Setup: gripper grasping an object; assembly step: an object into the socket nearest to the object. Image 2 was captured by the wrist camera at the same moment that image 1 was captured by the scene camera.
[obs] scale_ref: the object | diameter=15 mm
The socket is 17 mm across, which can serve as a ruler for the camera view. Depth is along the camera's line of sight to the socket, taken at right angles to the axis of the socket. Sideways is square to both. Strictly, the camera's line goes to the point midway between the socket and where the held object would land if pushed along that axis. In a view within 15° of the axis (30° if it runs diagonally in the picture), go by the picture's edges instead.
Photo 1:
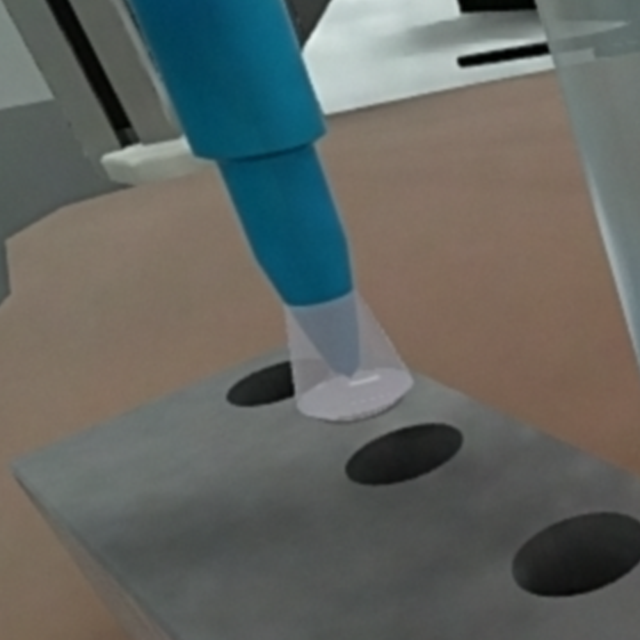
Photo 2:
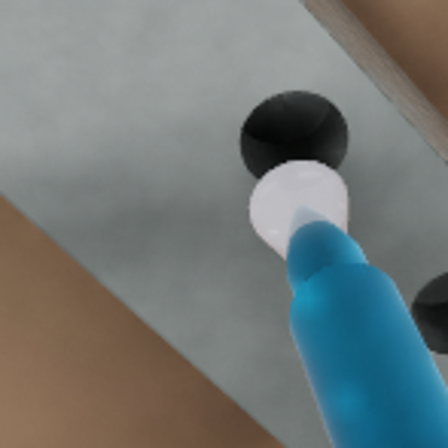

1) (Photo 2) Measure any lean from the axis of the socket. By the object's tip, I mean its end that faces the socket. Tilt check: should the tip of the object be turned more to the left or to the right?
right
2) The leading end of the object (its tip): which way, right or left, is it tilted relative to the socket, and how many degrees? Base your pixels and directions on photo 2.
Left, 3°
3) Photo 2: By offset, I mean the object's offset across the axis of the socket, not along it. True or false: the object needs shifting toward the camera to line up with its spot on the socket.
True
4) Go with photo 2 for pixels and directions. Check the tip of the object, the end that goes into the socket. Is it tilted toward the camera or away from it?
Away from it
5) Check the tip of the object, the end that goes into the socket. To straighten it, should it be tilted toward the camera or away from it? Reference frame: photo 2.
Toward the camera
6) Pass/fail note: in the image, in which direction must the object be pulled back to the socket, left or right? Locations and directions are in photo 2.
Right
